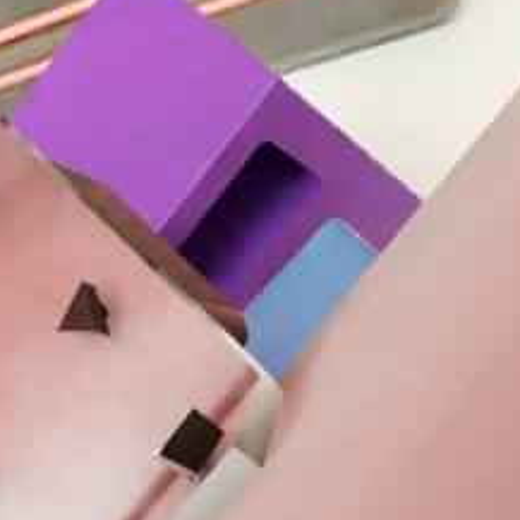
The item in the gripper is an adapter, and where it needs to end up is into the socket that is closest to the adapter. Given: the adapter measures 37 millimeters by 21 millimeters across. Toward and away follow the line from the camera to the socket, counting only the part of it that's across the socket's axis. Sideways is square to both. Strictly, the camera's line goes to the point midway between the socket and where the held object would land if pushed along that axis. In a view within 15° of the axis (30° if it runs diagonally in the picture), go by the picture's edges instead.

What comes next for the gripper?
Twist the adapter 7° anticlockwise, as seen from its tail end. Shift the adapter 2.5 mm toward the top of the picture and 1.9 mm away from the viewer. Then push it straight in.
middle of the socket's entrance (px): [227, 246]
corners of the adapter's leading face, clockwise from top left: [325, 211], [362, 253], [226, 400], [175, 374]
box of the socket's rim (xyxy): [123, 137, 324, 341]
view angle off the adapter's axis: 62°
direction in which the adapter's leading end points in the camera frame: [-0.67, -0.63, 0.40]
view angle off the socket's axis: 57°

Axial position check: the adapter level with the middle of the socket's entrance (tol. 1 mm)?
no
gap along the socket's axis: 16.6 mm
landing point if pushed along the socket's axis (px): [213, 252]
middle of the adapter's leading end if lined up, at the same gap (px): [287, 304]
